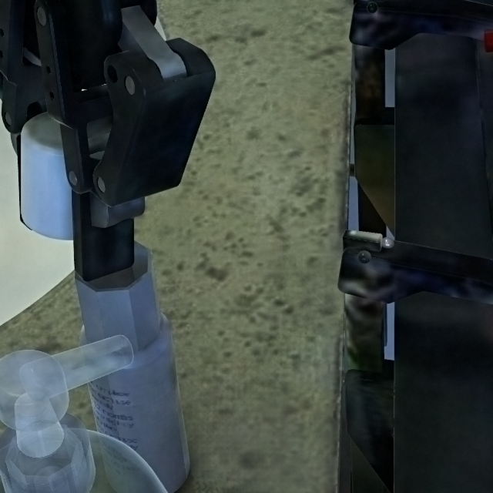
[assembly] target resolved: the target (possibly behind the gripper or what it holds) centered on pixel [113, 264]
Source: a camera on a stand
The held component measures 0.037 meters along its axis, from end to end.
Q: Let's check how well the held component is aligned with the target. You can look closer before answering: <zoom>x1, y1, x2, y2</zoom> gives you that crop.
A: <zoom>0, 100, 250, 350</zoom>
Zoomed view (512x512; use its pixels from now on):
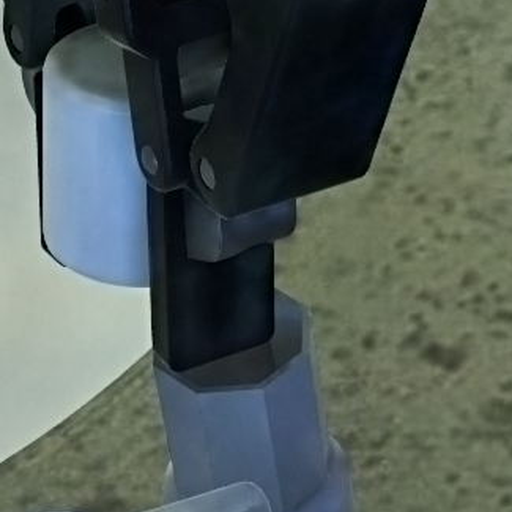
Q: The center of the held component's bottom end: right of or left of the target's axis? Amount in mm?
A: Left, 12.8 mm
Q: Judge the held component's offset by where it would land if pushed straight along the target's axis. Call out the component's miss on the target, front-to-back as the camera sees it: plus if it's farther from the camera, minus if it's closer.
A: +11.8 mm
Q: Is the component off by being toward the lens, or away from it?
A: Away from the lens, 11.8 mm.
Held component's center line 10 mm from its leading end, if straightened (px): (132, 198)
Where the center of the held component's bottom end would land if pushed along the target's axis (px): (153, 306)
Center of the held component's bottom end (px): (141, 241)
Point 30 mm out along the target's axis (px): (210, 209)
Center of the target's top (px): (232, 336)
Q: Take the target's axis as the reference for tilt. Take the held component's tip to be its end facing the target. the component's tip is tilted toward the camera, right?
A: yes
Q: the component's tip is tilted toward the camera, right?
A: yes
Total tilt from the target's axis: 13 degrees
